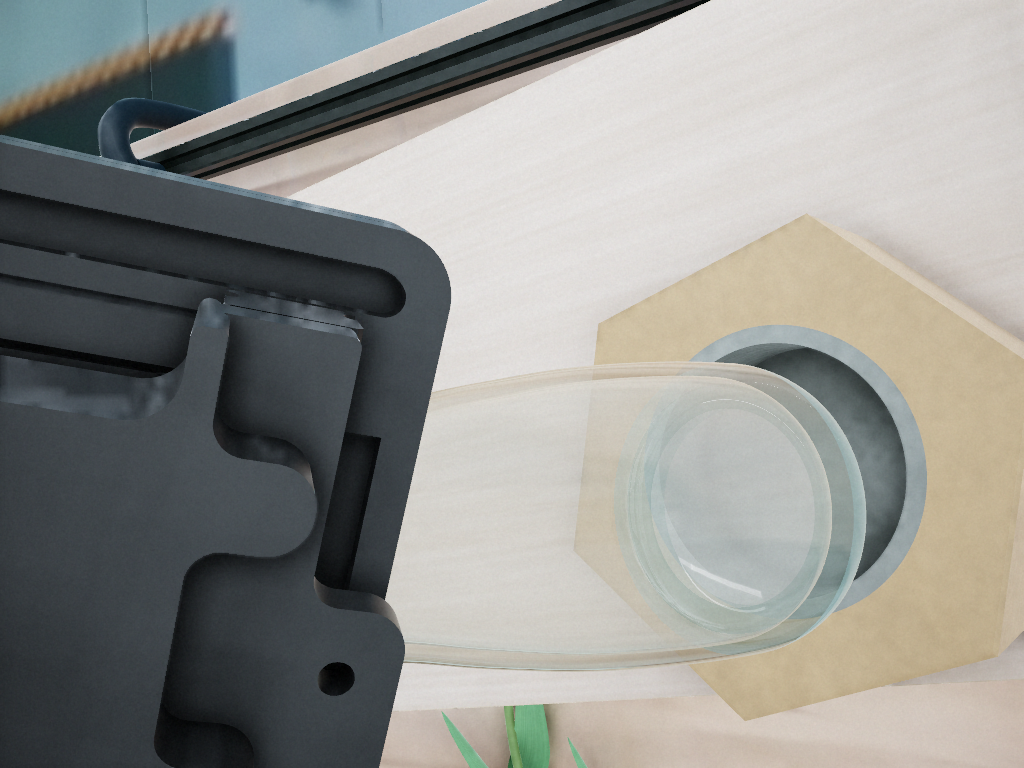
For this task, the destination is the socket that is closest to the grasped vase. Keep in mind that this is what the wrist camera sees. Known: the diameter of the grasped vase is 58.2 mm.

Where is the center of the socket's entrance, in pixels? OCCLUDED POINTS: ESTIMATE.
[774, 471]
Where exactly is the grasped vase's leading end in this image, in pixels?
[745, 506]
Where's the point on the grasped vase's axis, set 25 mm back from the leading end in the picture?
[668, 511]
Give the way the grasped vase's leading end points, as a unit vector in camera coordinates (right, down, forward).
[0.74, 0.04, 0.68]
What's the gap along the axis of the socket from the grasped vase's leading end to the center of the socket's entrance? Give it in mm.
27 mm
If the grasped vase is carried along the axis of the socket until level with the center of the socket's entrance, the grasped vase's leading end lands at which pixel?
[792, 496]
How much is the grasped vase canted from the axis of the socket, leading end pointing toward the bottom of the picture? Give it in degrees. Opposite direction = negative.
+4
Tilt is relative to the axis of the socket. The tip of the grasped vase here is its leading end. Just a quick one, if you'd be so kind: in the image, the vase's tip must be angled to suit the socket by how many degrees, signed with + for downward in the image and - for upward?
-4°
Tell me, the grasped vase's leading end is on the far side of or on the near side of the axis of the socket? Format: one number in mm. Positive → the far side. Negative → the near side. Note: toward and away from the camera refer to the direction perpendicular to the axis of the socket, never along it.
-3
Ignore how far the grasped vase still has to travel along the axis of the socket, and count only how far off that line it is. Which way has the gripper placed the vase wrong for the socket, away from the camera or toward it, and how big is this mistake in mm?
Toward the camera, 3 mm.
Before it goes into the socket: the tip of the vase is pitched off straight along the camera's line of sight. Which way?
Toward the lens
